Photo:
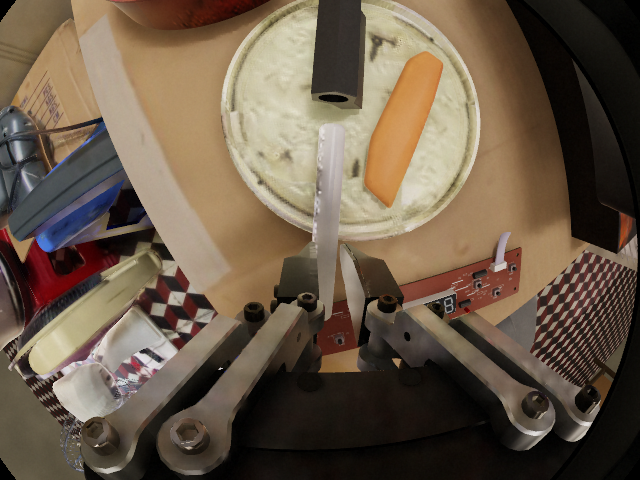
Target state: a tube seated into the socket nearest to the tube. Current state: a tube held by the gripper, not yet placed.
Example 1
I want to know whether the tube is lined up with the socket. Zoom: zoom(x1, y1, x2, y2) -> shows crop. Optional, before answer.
zoom(270, 50, 420, 200)
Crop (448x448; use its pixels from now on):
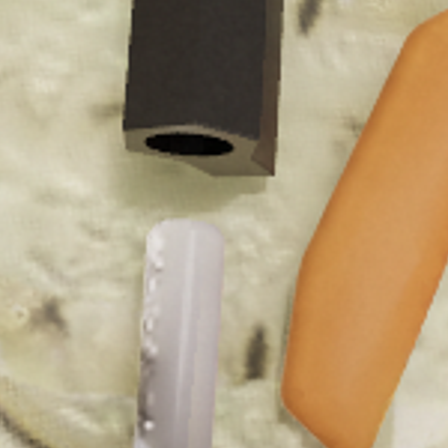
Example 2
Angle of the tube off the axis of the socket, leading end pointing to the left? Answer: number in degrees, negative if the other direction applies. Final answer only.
0
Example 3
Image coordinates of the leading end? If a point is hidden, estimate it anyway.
(187, 227)
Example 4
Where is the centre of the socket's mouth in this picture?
(189, 145)
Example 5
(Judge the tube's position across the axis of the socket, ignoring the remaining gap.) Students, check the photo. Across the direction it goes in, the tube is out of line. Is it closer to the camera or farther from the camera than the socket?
Farther
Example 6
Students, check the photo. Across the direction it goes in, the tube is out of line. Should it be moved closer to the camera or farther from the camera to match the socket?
Closer
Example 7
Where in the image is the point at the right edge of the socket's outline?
(235, 148)
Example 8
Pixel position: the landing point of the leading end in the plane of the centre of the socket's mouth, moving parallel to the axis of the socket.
(192, 154)
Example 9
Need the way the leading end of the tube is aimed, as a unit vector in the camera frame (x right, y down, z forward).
[0.06, -0.98, -0.19]
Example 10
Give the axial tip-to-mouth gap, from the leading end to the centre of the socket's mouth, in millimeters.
12.7 mm
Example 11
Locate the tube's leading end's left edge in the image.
(149, 224)
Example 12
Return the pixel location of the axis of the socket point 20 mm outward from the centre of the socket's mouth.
(181, 265)
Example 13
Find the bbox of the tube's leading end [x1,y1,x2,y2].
[150, 217, 224, 235]
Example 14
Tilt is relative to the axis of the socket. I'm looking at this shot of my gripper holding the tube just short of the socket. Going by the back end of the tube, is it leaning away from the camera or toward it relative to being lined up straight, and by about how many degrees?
Toward the camera, 4°
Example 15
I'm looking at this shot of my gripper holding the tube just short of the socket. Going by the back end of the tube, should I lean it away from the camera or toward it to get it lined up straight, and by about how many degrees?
Away from the camera, 4°
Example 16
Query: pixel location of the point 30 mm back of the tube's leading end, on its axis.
(175, 405)
